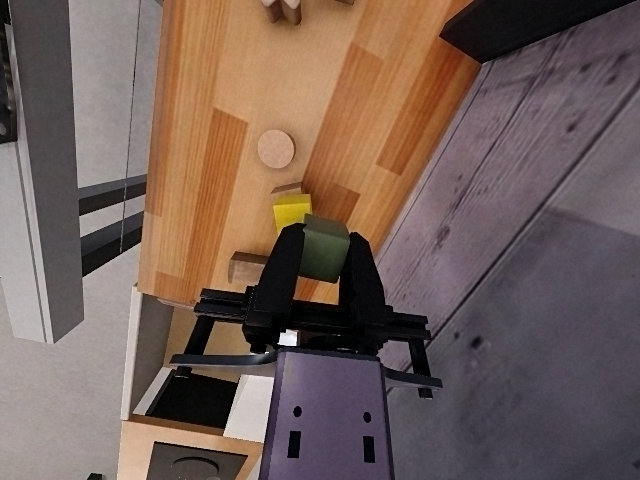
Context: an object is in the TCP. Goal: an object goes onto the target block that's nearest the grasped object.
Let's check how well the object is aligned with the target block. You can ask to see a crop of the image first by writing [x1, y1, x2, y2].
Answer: [250, 170, 410, 330]
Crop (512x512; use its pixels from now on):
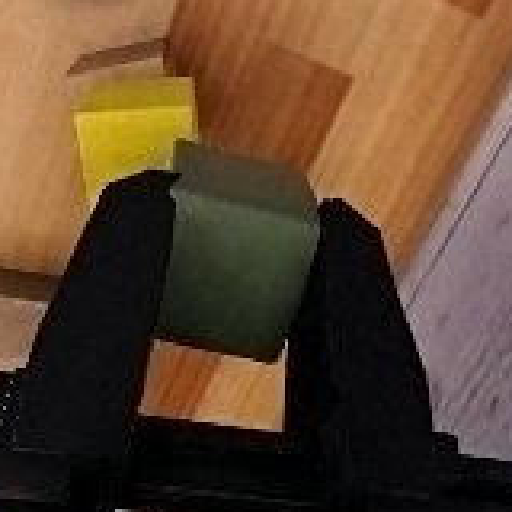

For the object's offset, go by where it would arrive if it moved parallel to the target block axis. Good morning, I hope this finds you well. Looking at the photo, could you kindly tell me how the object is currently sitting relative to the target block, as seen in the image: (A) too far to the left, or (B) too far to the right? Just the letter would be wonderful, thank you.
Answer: B

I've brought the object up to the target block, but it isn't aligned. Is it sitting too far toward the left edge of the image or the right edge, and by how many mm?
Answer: The right edge, 18.4 mm

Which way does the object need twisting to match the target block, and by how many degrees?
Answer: Counterclockwise, 20.4°

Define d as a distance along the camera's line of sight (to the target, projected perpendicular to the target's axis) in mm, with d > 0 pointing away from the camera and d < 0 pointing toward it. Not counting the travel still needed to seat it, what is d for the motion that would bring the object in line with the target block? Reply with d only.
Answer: 2.0

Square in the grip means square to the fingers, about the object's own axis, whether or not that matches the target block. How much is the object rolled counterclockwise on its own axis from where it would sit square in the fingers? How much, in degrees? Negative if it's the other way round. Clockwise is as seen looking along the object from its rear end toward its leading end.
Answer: -5.7
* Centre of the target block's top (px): (140, 166)
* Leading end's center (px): (222, 216)
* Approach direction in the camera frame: [-0.04, -0.42, 0.91]
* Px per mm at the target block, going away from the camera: 3.9
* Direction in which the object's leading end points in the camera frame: [-0.03, -0.42, 0.91]
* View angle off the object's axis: 24.1°
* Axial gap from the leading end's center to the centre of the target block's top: 30.7 mm
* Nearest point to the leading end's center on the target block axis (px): (129, 220)
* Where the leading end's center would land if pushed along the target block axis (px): (217, 164)
